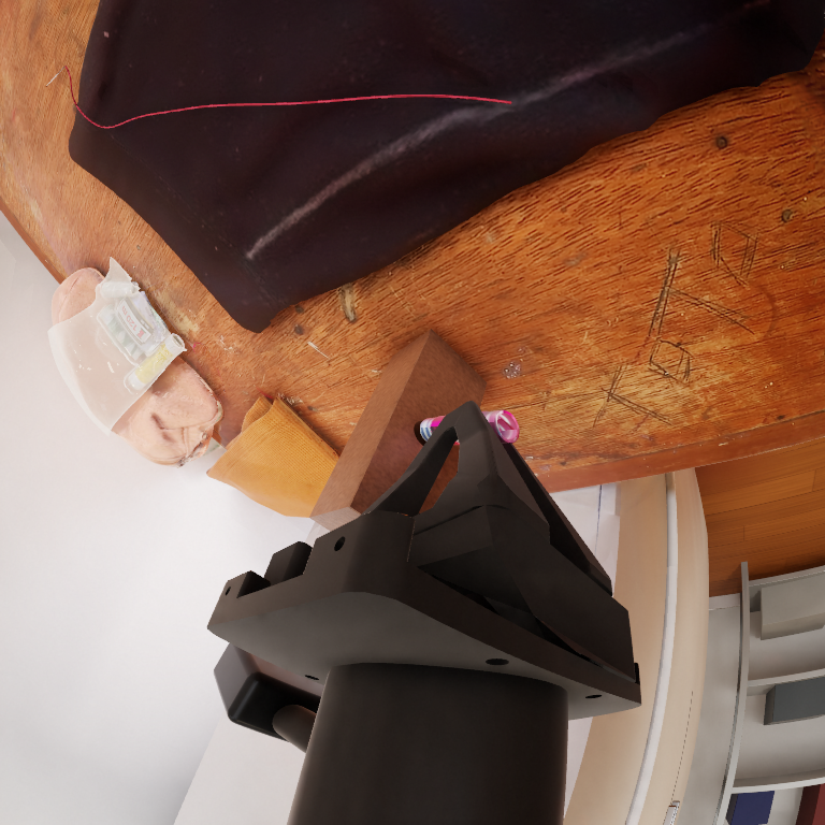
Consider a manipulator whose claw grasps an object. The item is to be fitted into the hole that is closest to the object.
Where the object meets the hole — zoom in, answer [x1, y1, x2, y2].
[360, 330, 520, 490]
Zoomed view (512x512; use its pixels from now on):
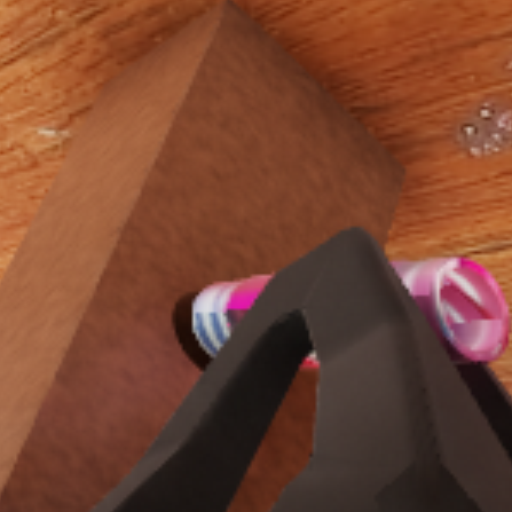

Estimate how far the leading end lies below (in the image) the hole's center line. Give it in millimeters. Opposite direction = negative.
-0.7

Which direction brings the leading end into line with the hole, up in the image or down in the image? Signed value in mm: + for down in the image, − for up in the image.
0.7

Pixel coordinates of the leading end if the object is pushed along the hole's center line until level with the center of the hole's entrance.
(209, 332)

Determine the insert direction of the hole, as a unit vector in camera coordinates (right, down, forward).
[-0.63, 0.33, 0.71]

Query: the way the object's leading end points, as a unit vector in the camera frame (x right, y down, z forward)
[-0.49, 0.07, 0.87]

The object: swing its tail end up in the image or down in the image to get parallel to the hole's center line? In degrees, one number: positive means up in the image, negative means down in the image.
11.0

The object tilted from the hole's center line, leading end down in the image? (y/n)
No

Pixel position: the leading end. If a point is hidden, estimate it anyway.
(228, 324)

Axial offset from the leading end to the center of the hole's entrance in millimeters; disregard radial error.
4.1 mm

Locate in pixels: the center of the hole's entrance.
(213, 336)

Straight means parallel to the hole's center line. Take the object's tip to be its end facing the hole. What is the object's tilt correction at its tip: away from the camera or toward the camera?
The tip needs 16.0° toward the camera.

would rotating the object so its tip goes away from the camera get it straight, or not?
no

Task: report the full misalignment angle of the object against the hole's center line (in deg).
19.3°
